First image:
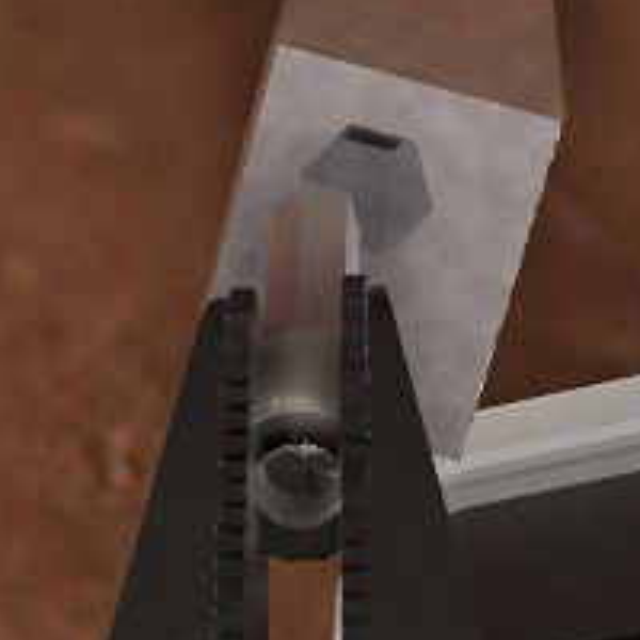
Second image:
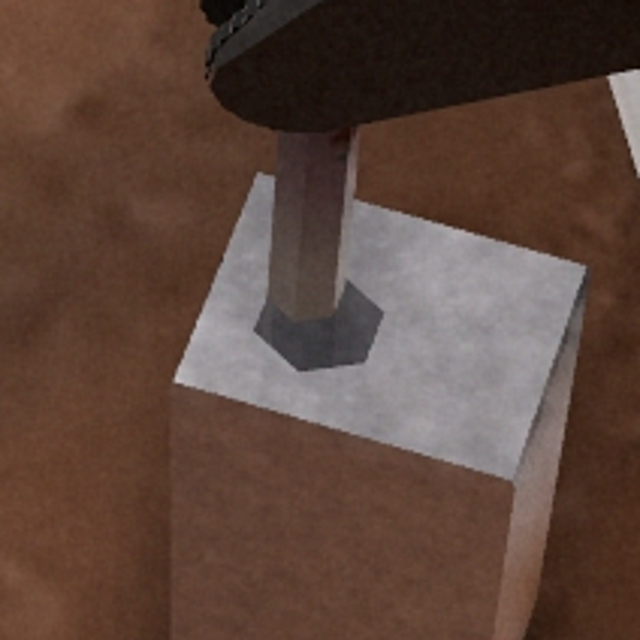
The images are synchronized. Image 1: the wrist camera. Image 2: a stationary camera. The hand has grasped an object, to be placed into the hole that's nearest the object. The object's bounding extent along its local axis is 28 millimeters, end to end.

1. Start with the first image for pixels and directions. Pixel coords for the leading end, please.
[316, 221]

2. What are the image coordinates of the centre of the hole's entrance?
[366, 191]

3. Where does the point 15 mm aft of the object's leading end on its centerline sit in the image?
[309, 346]

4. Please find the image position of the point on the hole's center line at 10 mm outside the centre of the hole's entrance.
[358, 262]

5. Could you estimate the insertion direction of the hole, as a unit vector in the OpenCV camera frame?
[0.08, -0.22, 0.97]

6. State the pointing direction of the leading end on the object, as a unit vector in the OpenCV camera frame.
[0.04, -0.24, 0.97]

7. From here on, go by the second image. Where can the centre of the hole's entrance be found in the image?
[319, 321]

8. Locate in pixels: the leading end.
[306, 291]

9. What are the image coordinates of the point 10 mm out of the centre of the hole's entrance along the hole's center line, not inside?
[324, 226]

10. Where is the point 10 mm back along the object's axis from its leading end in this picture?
[314, 186]

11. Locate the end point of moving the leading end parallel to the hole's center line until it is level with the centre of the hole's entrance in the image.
[302, 353]

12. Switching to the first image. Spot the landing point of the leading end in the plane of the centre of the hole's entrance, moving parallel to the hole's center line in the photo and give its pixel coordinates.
[324, 175]

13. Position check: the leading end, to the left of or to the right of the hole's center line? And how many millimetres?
Left, 2.4 mm

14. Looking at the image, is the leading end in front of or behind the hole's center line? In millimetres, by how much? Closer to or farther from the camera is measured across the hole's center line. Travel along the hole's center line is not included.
In front, 0.5 mm
